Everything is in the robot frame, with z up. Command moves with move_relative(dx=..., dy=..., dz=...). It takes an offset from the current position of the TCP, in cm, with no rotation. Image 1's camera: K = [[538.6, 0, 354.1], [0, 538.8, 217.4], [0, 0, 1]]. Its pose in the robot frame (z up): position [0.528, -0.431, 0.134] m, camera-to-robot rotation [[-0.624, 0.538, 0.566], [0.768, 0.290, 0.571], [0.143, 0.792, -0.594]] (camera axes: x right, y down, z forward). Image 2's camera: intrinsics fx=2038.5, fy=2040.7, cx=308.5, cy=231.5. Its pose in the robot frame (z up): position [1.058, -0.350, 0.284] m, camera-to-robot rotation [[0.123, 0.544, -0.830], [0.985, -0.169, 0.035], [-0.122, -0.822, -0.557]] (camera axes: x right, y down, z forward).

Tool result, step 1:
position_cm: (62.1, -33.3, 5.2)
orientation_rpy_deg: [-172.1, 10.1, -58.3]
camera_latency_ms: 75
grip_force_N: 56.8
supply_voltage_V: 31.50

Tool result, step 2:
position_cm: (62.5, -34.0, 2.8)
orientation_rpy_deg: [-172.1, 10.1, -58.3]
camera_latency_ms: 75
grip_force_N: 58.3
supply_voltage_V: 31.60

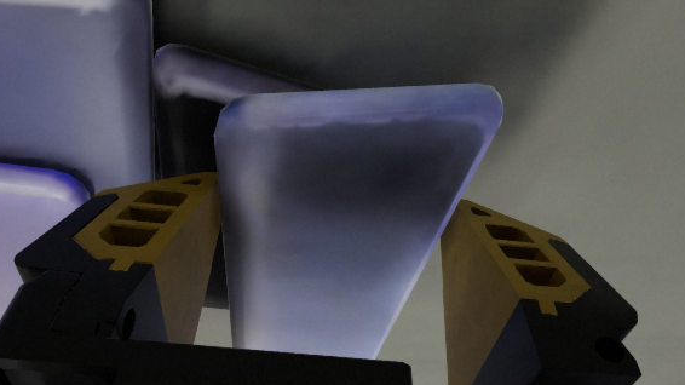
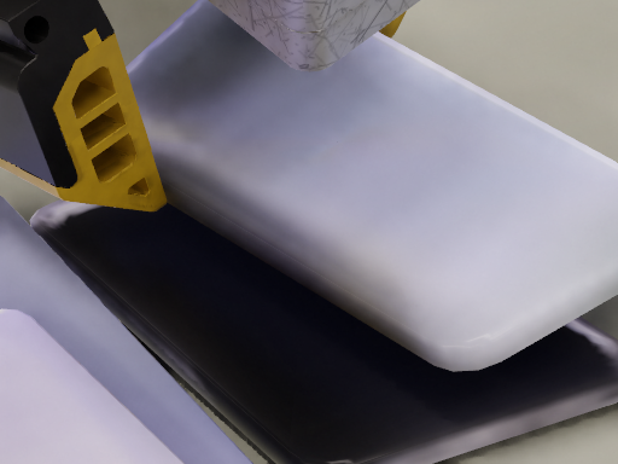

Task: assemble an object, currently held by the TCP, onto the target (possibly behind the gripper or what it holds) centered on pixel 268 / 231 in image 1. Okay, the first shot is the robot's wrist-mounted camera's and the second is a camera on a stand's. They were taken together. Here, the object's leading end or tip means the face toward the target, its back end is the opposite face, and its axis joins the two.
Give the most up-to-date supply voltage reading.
31.60 V
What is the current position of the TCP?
(62.5, -34.0, 2.8)
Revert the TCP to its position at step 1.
move_relative(dx=-0.4, dy=0.7, dz=2.4)
